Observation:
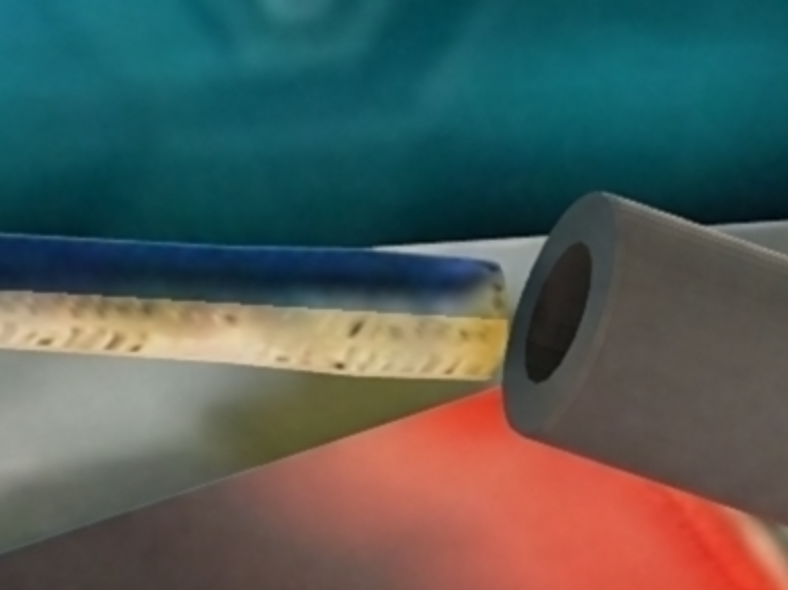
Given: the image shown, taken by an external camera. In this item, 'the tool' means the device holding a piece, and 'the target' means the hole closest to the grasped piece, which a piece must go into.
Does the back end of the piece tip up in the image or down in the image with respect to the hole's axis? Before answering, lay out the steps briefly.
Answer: Leading end at [489, 319]
20 mm back along its center line: [197, 302]
If it were straight, that would be at [214, 225]
The difference has a component of 78.7 px down in the image
At about 15.31 px/mm, that's 78.7 / 15.31 = 5.1 mm
Its back end leans asin(5.1 / 20) = 15° that way, so its leading end points up in the image
Answer: down

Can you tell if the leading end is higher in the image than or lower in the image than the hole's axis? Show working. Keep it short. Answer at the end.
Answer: Leading end at [489, 319], hole at [558, 312]
Gap along the axis ≈ 4.1 mm
Pushed straight in, it lands at [545, 339]
Its miss has a component of 28.9 px down in the image
Scale that way ≈ 15.11 px/mm
Offset = 28.9 / 15.11 = 1.9 mm
Answer: lower

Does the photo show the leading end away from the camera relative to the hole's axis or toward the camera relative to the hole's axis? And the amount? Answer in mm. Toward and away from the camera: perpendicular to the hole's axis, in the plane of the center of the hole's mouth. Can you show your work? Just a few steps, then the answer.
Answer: Leading end at [489, 319], hole at [558, 312]
Gap along the axis ≈ 4.1 mm
Pushed straight in, it lands at [545, 339]
Its miss has a component of 3.2 px away from the camera
Scale that way ≈ 4.97 px/mm
Offset = 3.2 / 4.97 = 0.6 mm
Answer: away, 0.6 mm

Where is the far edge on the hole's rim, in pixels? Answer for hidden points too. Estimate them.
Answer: [534, 304]

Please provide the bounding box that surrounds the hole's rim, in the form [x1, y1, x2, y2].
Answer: [524, 242, 591, 382]

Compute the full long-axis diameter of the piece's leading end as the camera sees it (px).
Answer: 122 px

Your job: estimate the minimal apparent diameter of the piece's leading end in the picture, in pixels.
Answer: 36 px

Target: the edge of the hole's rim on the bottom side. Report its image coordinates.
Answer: [533, 384]

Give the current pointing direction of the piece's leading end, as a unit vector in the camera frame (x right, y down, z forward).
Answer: [0.97, 0.06, 0.25]

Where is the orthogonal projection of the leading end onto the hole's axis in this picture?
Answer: [502, 293]

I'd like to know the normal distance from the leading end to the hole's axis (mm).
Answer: 2.0 mm
